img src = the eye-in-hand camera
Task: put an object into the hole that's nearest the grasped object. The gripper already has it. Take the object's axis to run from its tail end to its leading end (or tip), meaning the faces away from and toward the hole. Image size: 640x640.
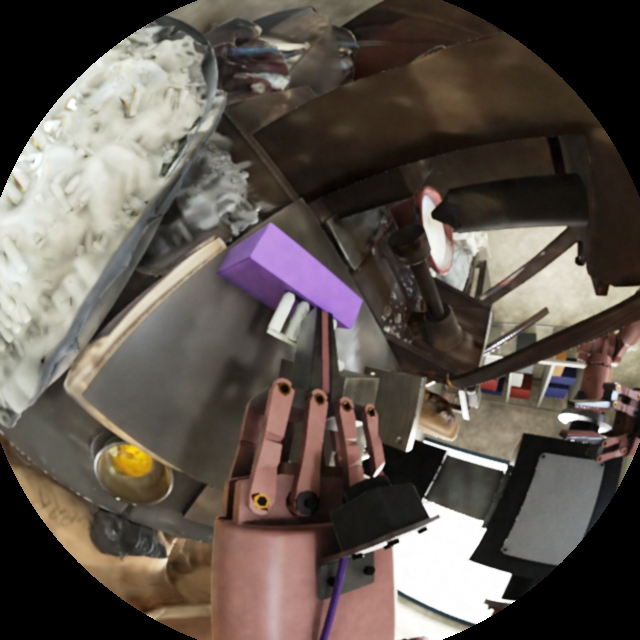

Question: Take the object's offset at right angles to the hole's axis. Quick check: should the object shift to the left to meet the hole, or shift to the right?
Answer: It should shift to the left.
